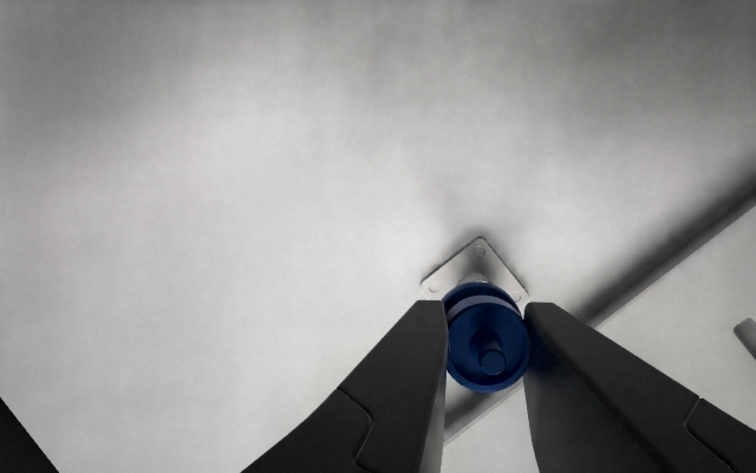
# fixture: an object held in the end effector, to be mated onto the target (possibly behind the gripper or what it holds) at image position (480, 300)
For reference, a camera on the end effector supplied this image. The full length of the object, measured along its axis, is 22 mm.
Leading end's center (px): (476, 324)
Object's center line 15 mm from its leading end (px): (487, 348)
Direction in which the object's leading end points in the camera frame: [0.04, -0.11, 0.99]

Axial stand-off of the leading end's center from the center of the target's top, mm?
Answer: Unclear when looking along the axis: probably 20 to 35 mm. A look from the side would settle it.
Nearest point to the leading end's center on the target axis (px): (490, 316)
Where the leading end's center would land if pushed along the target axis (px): (468, 306)

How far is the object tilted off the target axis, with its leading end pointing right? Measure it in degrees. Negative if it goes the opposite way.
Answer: -2

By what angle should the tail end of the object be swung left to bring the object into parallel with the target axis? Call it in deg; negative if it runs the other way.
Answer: 2

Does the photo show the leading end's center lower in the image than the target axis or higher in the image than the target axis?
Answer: Lower

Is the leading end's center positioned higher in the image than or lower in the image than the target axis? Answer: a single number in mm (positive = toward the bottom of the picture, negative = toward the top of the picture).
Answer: 1.3

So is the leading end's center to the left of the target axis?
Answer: Yes

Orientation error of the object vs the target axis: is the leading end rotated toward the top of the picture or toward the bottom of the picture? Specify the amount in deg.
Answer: 4° up
